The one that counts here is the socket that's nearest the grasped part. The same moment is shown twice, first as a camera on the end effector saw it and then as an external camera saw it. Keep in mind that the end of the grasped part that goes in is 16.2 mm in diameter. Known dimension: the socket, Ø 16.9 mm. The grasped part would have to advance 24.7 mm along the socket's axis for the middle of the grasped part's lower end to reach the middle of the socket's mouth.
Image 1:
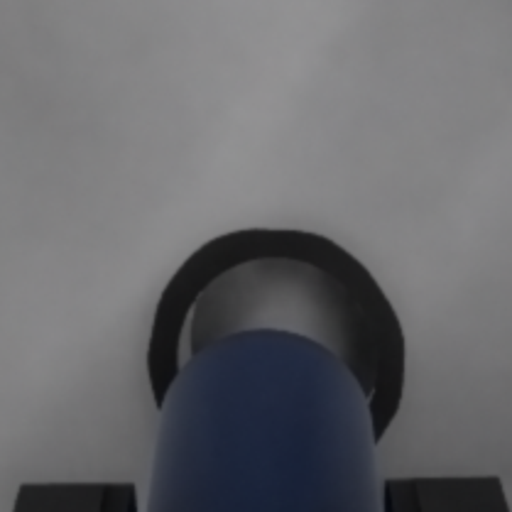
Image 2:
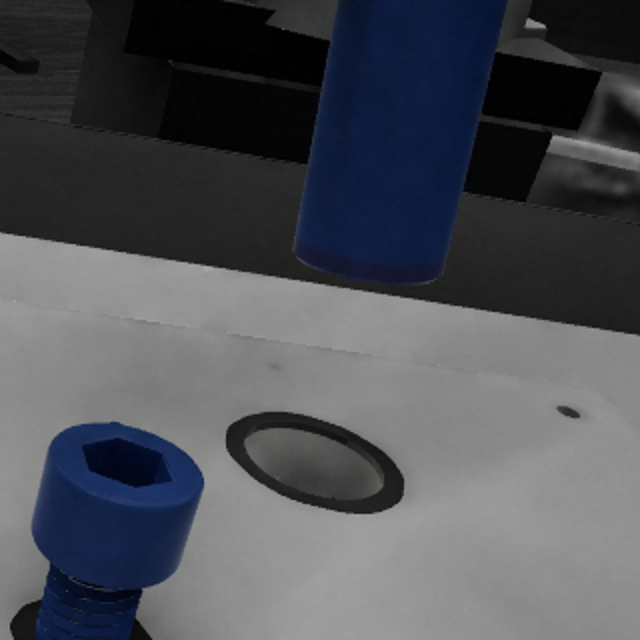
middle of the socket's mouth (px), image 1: (276, 360)
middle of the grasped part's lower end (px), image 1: (265, 434)
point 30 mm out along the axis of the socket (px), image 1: (231, 451)
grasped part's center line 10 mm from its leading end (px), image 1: (264, 484)
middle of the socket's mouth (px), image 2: (313, 459)
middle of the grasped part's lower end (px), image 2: (366, 264)
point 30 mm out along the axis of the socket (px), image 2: (399, 222)
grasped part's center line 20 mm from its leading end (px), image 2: (406, 72)
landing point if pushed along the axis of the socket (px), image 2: (298, 455)
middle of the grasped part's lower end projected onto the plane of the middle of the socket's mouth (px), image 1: (298, 361)

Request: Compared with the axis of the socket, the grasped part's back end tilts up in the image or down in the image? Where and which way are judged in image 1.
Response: down

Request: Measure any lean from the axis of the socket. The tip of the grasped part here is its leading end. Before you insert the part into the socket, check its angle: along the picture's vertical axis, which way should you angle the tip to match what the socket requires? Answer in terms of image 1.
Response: Down

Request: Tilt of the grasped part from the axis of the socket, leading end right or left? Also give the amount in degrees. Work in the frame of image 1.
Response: left, 6°
